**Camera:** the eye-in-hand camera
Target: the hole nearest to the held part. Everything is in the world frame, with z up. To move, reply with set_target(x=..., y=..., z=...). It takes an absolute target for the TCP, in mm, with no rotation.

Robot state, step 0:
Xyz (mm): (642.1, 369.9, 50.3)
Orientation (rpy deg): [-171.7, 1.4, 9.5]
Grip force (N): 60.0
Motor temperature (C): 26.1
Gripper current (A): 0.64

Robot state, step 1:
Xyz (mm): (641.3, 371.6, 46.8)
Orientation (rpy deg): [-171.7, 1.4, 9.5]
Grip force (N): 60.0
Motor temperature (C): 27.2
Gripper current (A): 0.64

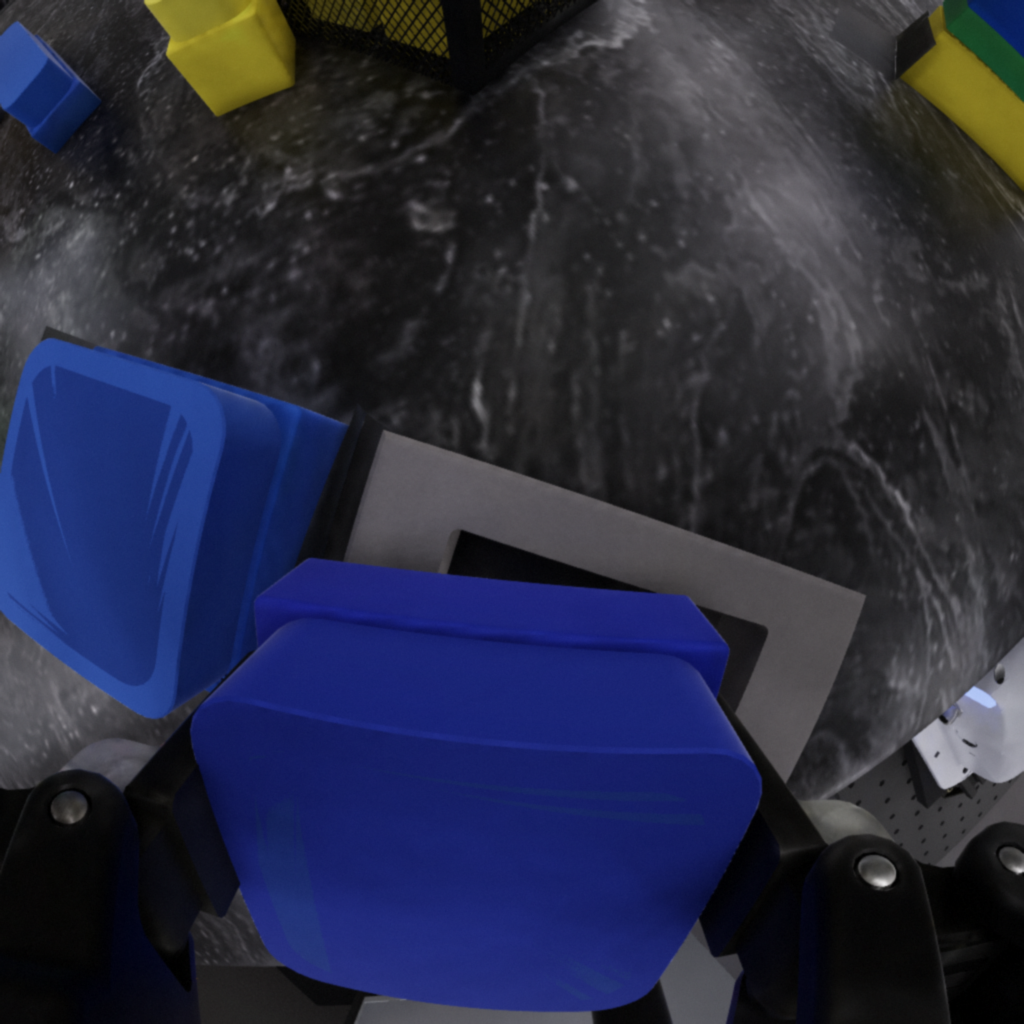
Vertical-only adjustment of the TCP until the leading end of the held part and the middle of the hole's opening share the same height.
set_target(x=641.3, y=371.6, z=40.2)
